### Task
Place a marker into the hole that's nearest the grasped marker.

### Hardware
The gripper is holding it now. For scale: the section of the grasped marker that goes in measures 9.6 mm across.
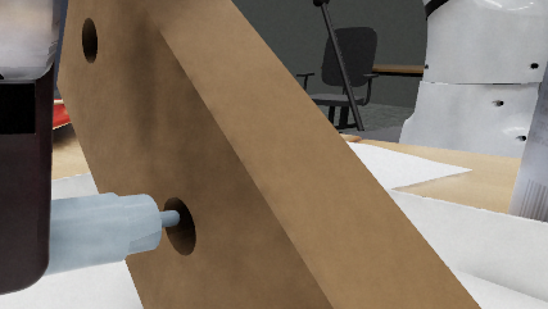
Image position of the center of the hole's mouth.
x=178, y=226
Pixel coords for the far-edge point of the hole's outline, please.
x=165, y=229
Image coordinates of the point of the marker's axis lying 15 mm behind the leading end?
x=102, y=228
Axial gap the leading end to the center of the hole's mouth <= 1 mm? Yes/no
yes
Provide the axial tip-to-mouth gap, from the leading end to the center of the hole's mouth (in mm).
0.3
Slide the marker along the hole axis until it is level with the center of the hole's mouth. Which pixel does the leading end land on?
x=180, y=216
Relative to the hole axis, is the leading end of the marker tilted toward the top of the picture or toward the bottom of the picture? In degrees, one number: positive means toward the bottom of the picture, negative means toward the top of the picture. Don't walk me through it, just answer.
5
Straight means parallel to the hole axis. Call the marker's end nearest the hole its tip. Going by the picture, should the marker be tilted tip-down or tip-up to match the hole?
tip-up
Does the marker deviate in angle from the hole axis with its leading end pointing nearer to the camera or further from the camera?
further
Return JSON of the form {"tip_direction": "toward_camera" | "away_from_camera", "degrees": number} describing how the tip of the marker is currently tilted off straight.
{"tip_direction": "away_from_camera", "degrees": 4}
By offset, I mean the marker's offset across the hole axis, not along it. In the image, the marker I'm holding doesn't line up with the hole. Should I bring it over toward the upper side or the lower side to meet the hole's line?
lower
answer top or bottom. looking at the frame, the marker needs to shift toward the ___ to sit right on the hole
bottom
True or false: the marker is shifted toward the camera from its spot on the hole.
True
